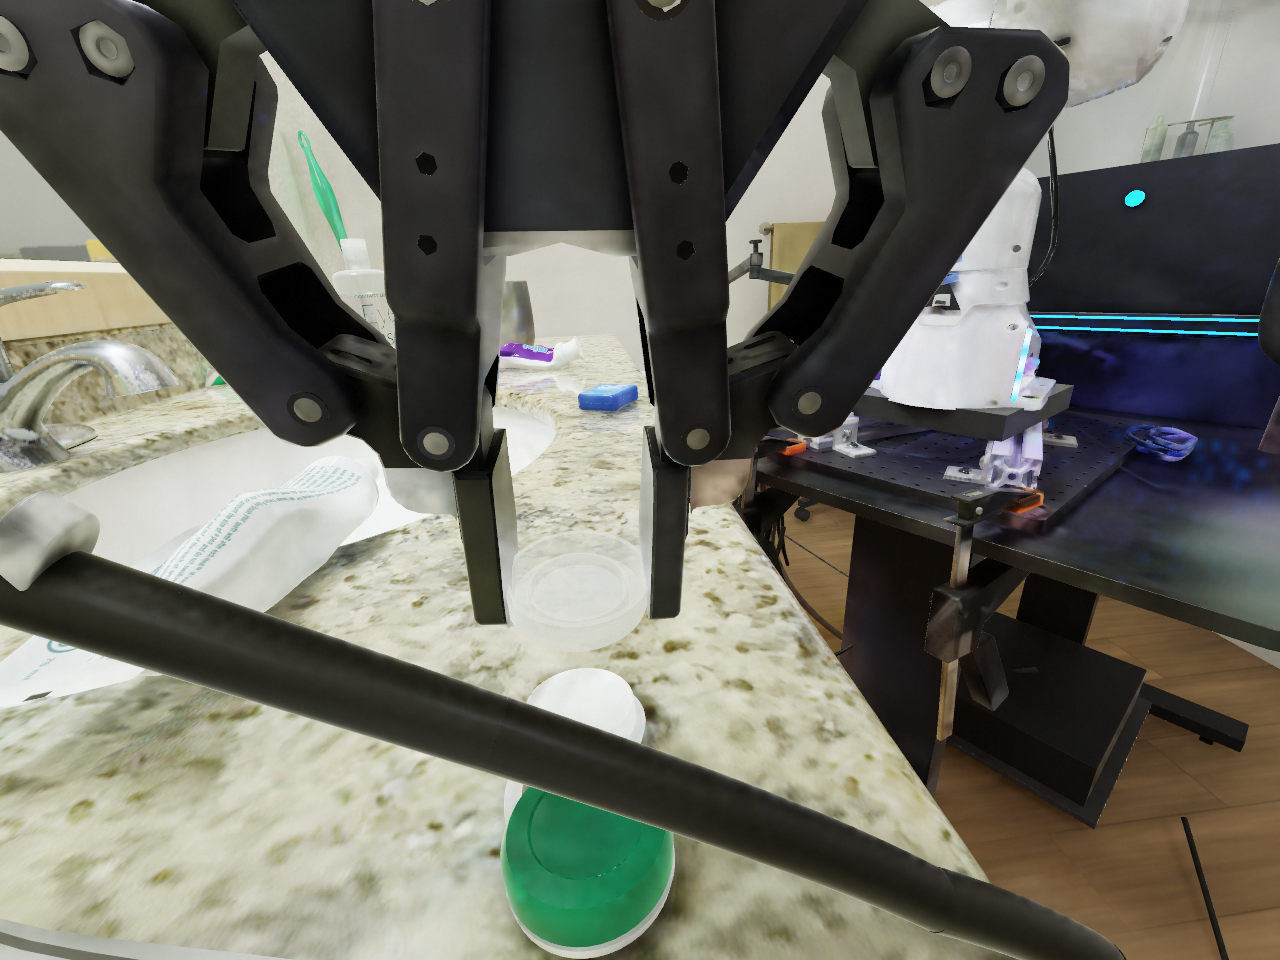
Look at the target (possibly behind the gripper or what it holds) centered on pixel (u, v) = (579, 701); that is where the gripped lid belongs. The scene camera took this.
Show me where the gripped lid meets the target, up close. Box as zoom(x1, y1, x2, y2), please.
zoom(440, 460, 780, 800)
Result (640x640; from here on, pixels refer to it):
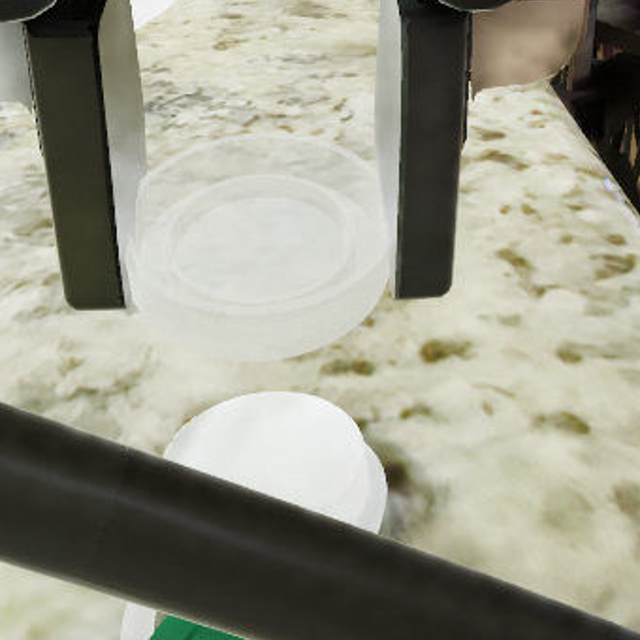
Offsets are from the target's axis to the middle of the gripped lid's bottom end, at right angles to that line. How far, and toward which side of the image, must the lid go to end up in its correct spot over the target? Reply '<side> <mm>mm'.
left 2mm
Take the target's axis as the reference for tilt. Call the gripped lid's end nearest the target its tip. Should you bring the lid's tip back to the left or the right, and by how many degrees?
The right, 3°
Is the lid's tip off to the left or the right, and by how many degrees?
The left, 3°
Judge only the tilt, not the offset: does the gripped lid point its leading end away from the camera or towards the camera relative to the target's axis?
Away
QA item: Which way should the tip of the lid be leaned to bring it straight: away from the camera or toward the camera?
The tip should be leaned 10° toward the camera.
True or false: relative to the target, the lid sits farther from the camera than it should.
False
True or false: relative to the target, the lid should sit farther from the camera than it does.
True
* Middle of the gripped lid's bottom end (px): (261, 259)
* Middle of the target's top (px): (262, 453)
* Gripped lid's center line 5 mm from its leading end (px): (260, 227)
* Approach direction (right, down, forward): [0.04, 0.93, 0.35]
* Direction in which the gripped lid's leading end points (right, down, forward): [-0.04, 0.86, 0.50]
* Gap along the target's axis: 31 mm
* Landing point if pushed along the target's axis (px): (280, 464)
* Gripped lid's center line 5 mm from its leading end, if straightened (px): (257, 223)
